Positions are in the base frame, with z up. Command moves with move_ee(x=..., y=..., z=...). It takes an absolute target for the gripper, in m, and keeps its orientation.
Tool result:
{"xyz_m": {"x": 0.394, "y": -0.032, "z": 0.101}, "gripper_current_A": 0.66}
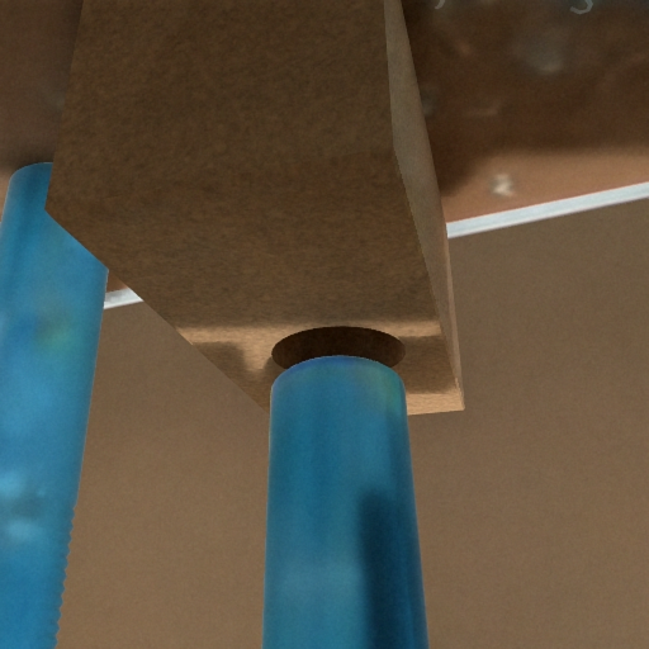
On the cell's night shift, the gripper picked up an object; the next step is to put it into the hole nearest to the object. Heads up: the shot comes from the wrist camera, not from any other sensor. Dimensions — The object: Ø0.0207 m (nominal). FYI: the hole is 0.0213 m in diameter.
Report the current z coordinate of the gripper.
0.101 m
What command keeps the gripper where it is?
move_ee(x=0.394, y=-0.032, z=0.101)
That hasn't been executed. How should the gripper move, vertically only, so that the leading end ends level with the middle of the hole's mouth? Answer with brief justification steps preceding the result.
Now at {"x": 0.394, "y": -0.032, "z": 0.101}
Move by {"x": 0.000, "y": 0.000, "z": -0.006}
x: 0.394 + 0.000 = 0.394
y: -0.032 + 0.000 = -0.032
z: 0.101 - 0.006 = 0.095
Final answer: move_ee(x=0.394, y=-0.032, z=0.095)
